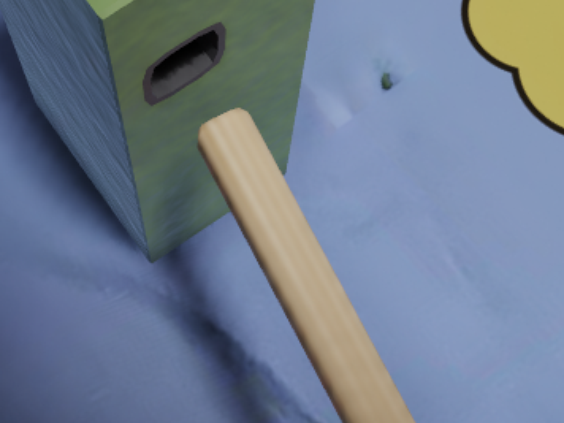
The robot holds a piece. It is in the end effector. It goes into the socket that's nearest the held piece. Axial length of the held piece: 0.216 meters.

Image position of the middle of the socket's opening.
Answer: [184, 65]
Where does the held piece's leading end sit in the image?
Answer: [219, 123]
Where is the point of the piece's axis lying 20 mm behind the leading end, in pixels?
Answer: [303, 282]
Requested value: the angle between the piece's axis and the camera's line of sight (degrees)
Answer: 73
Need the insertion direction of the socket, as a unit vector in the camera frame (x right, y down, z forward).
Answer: [-0.56, -0.79, 0.24]
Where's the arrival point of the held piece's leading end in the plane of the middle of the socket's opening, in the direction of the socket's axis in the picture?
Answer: [185, 79]
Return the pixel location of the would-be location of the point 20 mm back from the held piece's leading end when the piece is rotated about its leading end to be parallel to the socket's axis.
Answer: [327, 266]
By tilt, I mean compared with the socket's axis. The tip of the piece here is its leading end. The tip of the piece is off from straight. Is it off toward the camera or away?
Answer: toward
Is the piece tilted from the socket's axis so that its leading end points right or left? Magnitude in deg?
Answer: 9° right
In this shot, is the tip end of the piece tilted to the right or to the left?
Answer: It's tilted to the right.
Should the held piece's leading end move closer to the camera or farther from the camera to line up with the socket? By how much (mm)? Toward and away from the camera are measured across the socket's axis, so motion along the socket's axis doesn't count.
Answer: 3.3 mm closer
